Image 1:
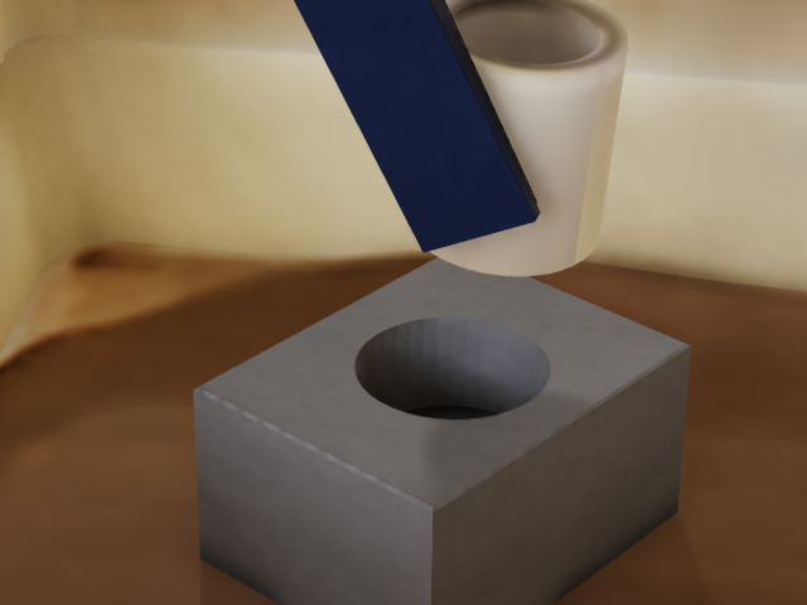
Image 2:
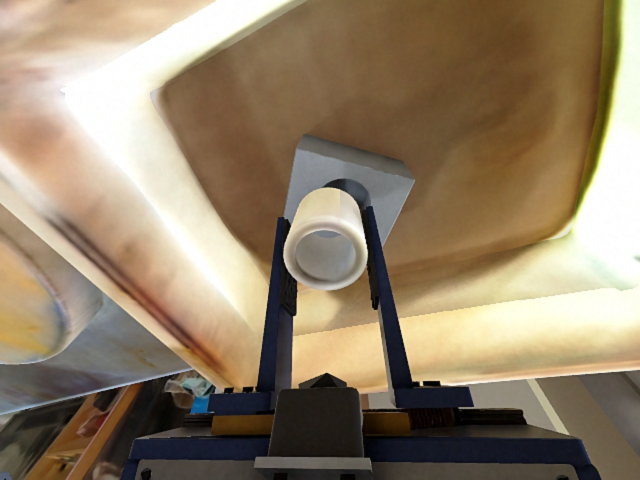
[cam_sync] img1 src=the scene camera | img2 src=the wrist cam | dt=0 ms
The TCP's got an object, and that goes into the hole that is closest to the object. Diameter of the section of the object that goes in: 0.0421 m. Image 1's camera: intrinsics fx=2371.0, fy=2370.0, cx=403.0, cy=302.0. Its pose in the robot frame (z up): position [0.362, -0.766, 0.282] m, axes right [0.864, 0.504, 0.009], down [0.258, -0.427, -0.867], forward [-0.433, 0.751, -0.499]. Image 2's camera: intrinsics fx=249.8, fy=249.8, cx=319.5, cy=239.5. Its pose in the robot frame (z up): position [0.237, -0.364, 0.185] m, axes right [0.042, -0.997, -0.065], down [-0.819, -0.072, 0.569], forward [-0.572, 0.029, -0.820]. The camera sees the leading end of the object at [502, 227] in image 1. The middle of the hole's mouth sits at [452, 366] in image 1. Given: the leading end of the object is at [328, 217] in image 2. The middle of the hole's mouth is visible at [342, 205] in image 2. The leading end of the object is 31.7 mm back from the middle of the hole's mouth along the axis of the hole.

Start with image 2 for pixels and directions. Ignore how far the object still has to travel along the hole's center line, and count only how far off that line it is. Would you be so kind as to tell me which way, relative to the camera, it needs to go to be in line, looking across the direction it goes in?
Away from the camera
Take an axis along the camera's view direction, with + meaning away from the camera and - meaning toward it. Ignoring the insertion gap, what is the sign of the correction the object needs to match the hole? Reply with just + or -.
+
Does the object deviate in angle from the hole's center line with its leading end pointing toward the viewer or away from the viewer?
away
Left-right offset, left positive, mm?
10 mm
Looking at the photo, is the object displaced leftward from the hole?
Yes
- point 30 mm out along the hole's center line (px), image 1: [455, 247]
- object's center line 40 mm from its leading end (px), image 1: [522, 61]
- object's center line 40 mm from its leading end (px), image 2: [325, 249]
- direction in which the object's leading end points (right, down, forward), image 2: [0.06, -0.50, 0.87]
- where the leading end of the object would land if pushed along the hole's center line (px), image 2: [329, 197]
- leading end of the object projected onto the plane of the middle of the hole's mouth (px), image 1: [498, 352]
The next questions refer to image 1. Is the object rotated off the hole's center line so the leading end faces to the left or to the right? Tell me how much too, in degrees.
left, 4°
